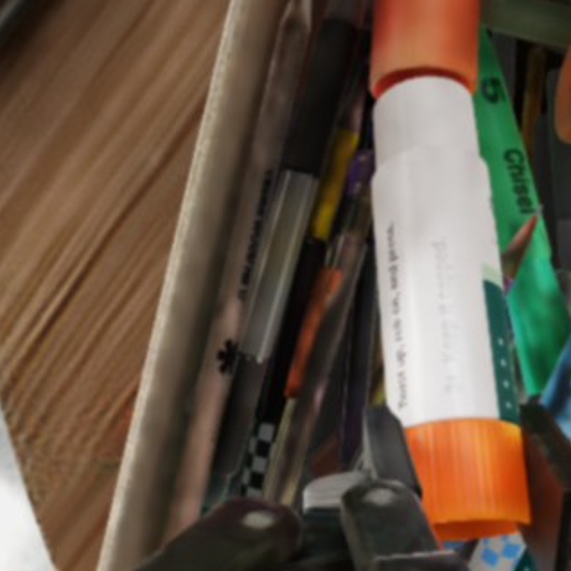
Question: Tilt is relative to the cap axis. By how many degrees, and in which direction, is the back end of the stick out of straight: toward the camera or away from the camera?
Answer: 14.5°, toward the camera

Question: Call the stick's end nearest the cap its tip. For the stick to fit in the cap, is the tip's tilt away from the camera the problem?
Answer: Yes

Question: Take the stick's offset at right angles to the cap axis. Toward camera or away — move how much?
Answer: 7.8 mm away from the camera.

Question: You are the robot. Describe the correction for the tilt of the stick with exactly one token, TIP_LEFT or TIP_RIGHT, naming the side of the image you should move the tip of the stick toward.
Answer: TIP_RIGHT

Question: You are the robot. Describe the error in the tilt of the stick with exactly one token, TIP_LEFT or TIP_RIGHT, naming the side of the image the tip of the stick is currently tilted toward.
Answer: TIP_LEFT

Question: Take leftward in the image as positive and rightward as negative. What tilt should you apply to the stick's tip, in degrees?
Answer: -6.5°
